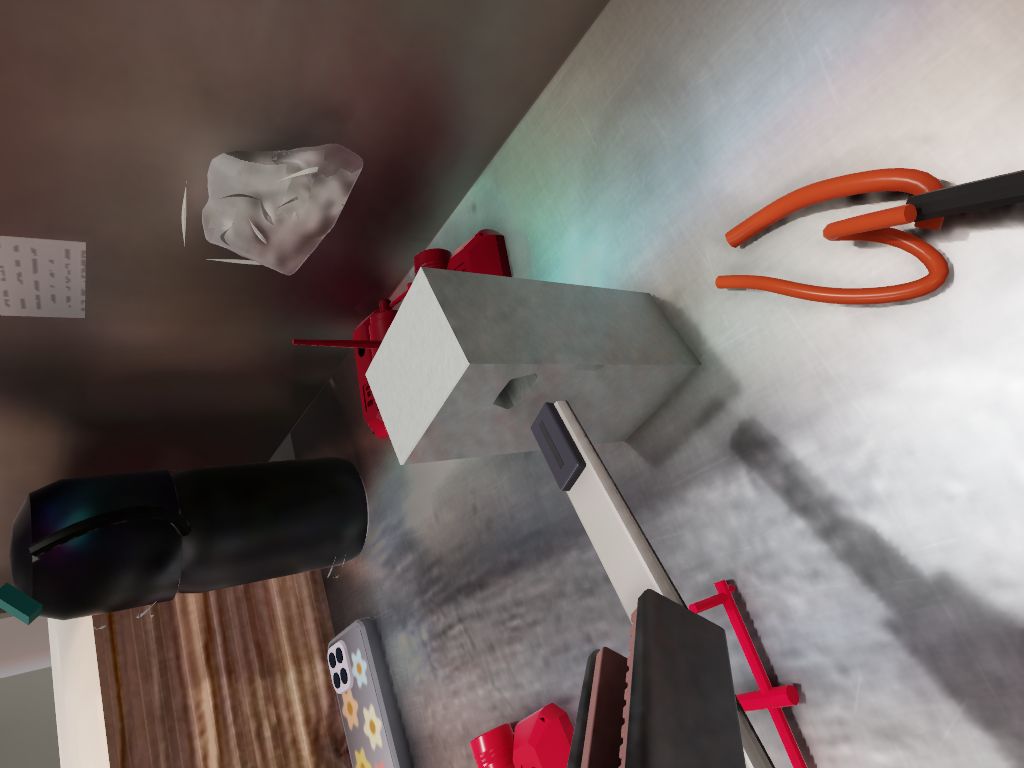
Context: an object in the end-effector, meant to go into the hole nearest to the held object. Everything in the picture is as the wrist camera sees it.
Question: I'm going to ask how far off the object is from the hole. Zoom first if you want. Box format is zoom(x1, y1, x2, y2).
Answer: zoom(420, 310, 760, 650)
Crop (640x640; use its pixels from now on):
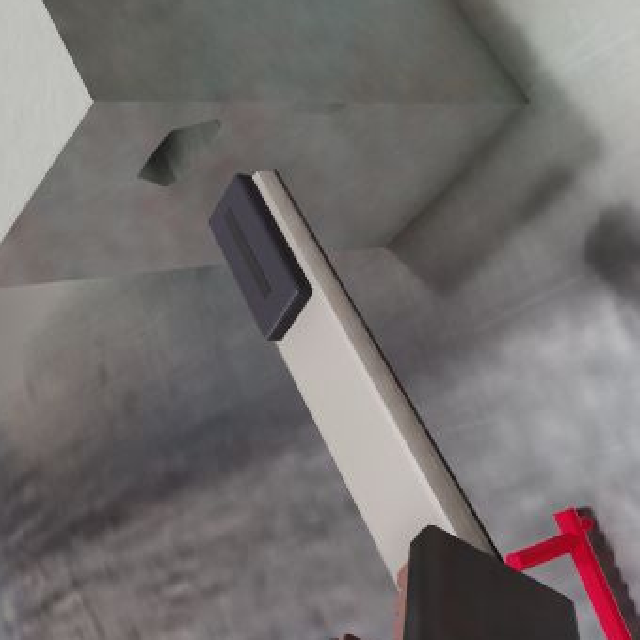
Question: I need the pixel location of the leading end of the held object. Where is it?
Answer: (240, 200)
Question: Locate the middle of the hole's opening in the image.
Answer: (176, 154)
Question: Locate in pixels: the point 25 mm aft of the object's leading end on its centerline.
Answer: (295, 306)
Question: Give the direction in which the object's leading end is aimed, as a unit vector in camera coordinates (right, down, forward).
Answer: [-0.31, -0.64, 0.70]
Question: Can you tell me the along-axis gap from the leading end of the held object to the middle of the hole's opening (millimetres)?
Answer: 14.1
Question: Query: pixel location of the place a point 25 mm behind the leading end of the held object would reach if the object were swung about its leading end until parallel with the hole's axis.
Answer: (306, 321)
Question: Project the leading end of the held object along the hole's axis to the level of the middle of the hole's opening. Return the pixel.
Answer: (205, 137)
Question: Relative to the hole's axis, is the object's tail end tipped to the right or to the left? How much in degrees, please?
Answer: 1.1° left
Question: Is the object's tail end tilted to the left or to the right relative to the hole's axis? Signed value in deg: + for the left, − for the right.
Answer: 1.1
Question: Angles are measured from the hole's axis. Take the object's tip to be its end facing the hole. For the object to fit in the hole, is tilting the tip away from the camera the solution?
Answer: No
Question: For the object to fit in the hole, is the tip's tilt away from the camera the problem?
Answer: Yes
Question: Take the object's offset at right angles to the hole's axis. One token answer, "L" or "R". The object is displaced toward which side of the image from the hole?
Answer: R
